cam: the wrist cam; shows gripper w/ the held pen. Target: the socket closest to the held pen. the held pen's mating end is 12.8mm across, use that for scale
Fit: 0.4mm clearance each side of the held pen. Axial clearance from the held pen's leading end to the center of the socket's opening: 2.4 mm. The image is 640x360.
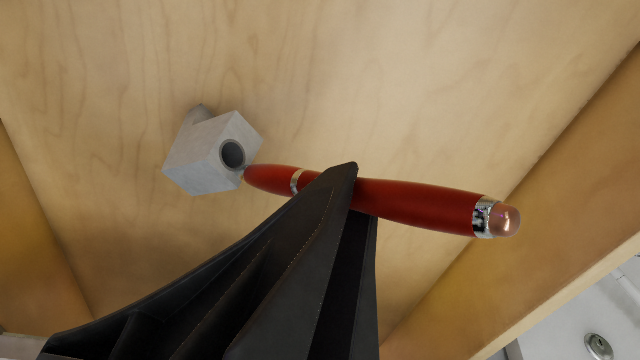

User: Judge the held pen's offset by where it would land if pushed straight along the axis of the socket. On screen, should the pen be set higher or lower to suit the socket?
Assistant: higher

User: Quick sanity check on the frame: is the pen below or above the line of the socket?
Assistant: Below

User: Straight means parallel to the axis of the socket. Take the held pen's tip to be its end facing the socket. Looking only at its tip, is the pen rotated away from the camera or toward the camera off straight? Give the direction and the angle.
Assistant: Away from the camera, 13°

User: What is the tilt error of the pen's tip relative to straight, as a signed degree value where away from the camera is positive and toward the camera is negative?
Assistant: +13°

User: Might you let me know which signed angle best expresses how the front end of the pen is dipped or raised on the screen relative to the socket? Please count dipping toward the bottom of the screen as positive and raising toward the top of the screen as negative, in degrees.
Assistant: -10°

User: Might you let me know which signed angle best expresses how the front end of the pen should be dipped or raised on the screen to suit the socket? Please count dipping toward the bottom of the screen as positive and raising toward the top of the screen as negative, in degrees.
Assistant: +10°
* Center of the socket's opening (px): [232, 155]
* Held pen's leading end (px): [237, 171]
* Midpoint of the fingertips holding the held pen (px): [354, 179]
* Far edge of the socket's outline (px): [242, 153]
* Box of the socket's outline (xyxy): [221, 141, 243, 168]
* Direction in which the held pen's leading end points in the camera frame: [-0.65, -0.11, 0.76]
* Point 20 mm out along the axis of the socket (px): [259, 148]
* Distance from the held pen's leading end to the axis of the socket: 8.6 mm
